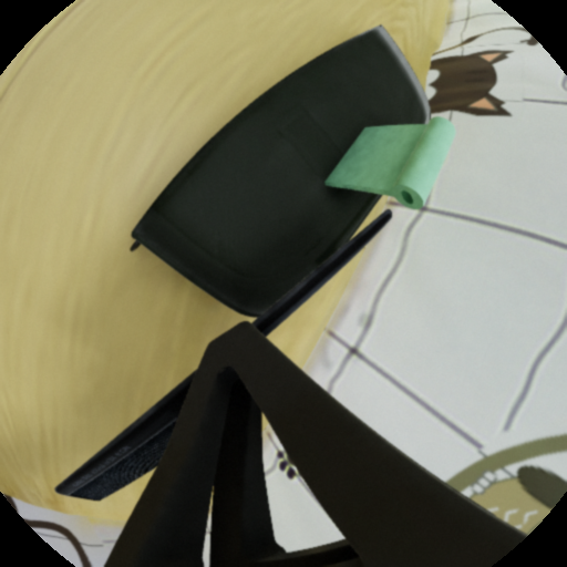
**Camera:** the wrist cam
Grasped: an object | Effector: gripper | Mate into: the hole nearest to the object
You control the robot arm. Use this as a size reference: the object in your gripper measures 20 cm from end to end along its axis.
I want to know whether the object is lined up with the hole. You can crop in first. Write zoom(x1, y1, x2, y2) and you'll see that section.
zoom(300, 140, 440, 280)
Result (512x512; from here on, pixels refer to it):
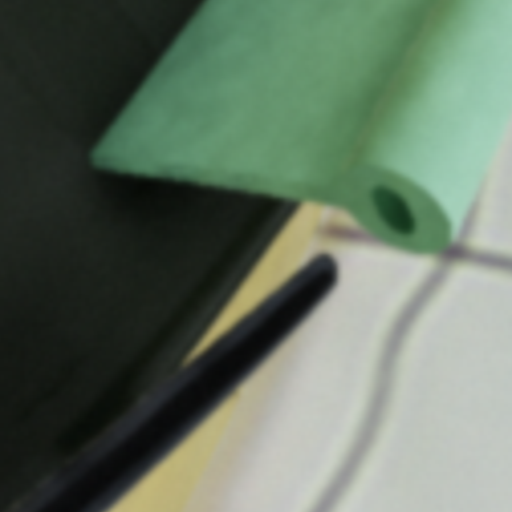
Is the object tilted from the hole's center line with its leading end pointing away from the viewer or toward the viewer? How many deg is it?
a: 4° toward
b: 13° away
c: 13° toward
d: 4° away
b
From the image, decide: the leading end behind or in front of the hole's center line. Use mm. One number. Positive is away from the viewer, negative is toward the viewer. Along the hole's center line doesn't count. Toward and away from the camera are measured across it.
0.4
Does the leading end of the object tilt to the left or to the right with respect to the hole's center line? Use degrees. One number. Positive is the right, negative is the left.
13
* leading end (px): [333, 265]
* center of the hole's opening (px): [393, 211]
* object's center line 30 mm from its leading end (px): [125, 450]
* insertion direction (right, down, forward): [0.56, -0.83, -0.01]
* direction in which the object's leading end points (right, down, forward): [0.76, -0.64, 0.16]
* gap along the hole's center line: 9.1 mm
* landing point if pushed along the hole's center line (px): [371, 199]
